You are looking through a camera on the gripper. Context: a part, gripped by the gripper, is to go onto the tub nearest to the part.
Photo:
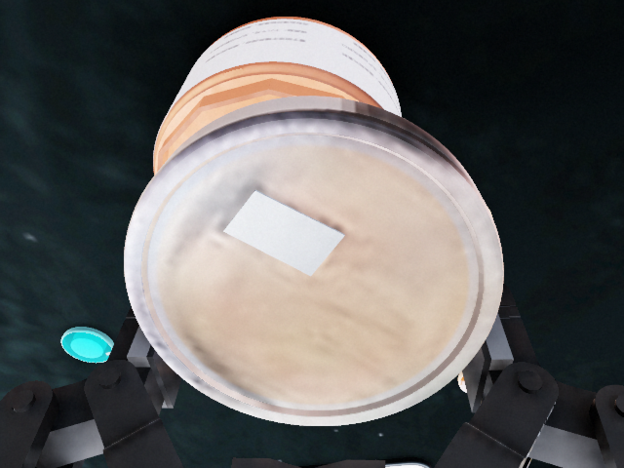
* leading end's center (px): (312, 271)
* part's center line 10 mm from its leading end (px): (310, 295)
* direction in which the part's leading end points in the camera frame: [0.05, -0.48, 0.87]
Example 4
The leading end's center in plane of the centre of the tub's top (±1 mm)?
no
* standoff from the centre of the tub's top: 38.4 mm
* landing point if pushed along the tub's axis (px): (318, 181)
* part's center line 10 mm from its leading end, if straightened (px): (310, 301)
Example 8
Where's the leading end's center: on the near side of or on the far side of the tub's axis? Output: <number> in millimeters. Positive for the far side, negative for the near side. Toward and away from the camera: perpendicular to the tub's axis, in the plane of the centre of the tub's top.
-11.4
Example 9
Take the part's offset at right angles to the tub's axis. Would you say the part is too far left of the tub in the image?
No
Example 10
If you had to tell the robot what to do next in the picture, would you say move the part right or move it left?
I'd say move it left.
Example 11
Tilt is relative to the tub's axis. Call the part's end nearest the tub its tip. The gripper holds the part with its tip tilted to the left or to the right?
The tip is tilted to the right.
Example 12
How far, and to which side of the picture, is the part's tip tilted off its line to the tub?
2° to the right
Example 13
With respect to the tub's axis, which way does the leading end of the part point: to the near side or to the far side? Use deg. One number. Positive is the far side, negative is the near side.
+11
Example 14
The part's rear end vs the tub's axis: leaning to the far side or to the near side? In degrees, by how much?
11° to the near side
